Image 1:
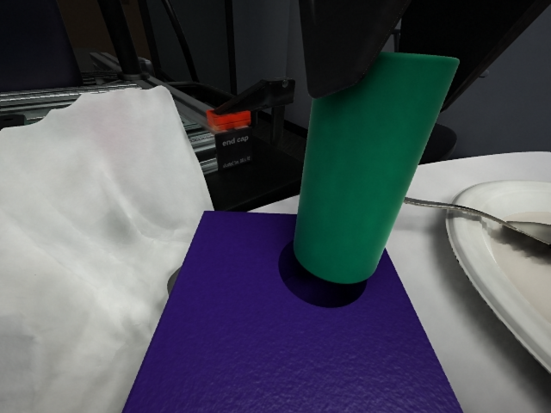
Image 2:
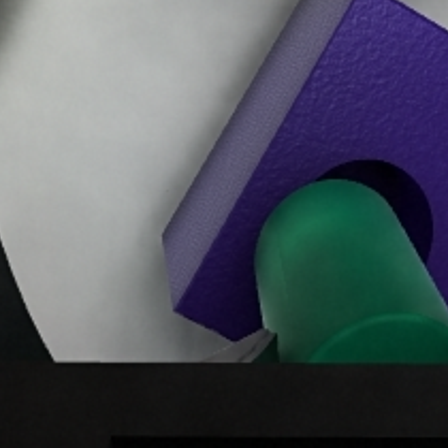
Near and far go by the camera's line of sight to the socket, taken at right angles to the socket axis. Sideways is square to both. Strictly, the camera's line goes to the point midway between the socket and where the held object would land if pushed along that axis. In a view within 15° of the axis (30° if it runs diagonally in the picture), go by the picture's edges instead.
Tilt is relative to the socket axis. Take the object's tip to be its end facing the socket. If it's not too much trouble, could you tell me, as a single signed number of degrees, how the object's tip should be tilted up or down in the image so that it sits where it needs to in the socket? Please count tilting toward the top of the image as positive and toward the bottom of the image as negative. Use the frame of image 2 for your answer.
-4°
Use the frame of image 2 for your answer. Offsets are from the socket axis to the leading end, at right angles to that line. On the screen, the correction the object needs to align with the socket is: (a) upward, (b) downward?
(a) upward
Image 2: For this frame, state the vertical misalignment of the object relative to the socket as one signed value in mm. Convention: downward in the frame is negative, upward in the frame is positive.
-2 mm
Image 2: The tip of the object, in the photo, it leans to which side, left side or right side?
right
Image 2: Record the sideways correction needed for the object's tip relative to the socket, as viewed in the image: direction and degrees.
Left, 4°
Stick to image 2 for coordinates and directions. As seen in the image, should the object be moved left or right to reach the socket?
Right
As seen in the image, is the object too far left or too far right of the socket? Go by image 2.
Too far left
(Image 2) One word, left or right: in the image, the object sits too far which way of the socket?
left
